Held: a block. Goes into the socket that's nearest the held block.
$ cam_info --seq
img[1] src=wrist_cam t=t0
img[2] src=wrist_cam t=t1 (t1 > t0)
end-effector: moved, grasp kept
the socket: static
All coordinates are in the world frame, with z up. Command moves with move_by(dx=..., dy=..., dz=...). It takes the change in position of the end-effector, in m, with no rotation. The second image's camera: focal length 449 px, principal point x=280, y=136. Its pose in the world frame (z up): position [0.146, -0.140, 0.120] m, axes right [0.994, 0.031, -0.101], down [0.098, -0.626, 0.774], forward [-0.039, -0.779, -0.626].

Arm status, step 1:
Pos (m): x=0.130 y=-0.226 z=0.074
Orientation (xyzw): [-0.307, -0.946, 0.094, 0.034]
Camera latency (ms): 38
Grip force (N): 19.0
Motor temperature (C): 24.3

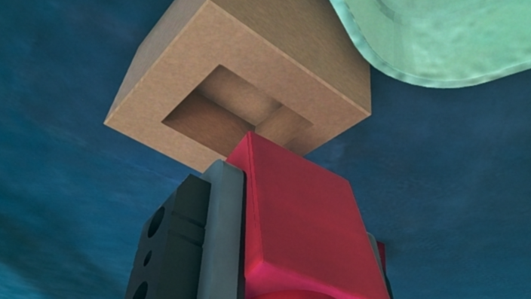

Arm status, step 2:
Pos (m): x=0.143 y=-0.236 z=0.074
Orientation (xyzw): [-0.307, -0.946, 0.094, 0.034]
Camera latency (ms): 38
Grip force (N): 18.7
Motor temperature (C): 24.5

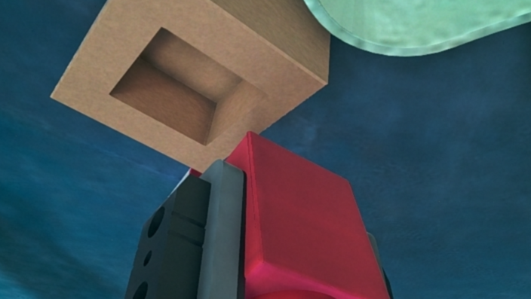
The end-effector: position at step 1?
x=0.130 y=-0.226 z=0.074
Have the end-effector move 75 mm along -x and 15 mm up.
move_by(dx=-0.075, dy=0.000, dz=0.015)
